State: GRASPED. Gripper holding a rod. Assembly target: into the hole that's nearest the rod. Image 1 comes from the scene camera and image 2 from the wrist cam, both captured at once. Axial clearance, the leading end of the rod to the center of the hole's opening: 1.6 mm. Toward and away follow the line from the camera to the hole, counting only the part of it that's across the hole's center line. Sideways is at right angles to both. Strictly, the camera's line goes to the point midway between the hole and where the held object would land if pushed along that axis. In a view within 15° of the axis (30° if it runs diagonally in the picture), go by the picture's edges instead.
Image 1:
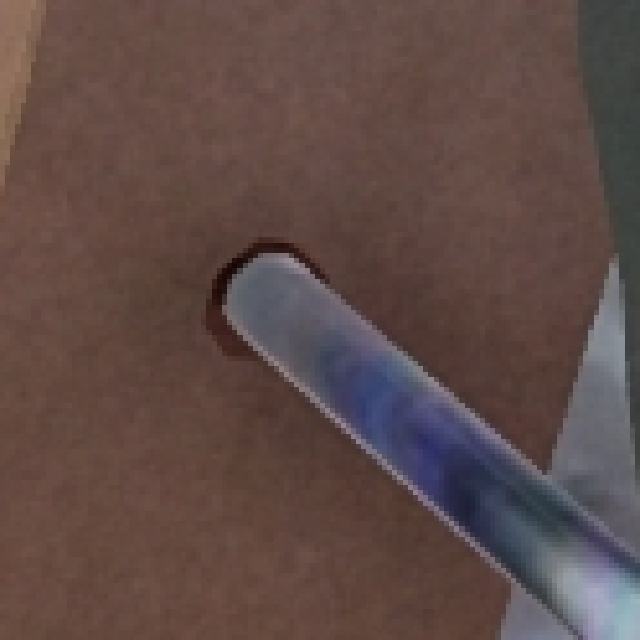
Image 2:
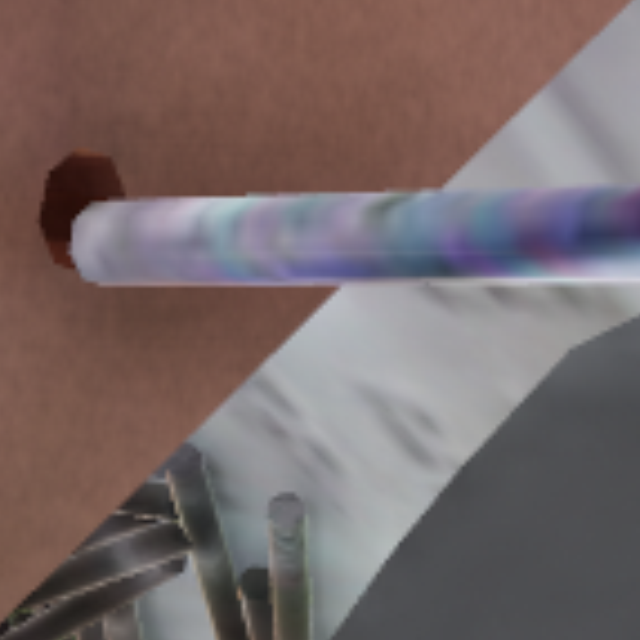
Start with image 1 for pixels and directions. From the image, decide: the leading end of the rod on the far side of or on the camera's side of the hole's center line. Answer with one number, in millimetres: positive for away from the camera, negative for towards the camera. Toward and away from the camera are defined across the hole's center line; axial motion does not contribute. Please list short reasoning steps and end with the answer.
Image 1: leading end at (263, 293), hole at (266, 300)
Image 2: leading end at (99, 243), hole at (83, 210)
Let g be the gap along the axis, d the offset away from image 1's camera, and s the offset downward in image 1
s ≈ -0.1 mm
In image 1 it looks -0.4 mm out along the axis: 0.62 g + 0.78 d = -0.4
In image 2 it looks 1.8 mm across the axis (down is positive): -1.0 d - 0.02 s = 1.8
Solving: g = 1.6 mm, d = -1.8 mm
Answer: -1.8

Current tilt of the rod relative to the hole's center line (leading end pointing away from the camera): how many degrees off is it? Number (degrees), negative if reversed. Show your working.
If it were straight, the rod would be seen about 38° from end-on
It's seen about 44° from end-on
Its tail end leans 44 - 38 = 6° away from the camera, so its leading end points towards the camera
Answer: -6

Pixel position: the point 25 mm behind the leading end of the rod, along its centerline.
(543, 541)

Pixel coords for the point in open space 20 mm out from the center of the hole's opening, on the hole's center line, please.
(454, 482)

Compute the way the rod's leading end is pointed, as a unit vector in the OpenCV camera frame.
[-0.50, -0.44, 0.75]

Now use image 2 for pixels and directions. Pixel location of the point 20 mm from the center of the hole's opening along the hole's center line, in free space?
(351, 239)

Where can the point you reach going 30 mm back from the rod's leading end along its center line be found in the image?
(516, 235)

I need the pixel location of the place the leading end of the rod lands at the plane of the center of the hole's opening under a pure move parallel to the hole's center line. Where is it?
(78, 241)

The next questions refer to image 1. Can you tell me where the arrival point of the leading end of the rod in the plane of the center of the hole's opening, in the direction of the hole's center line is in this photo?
(248, 279)
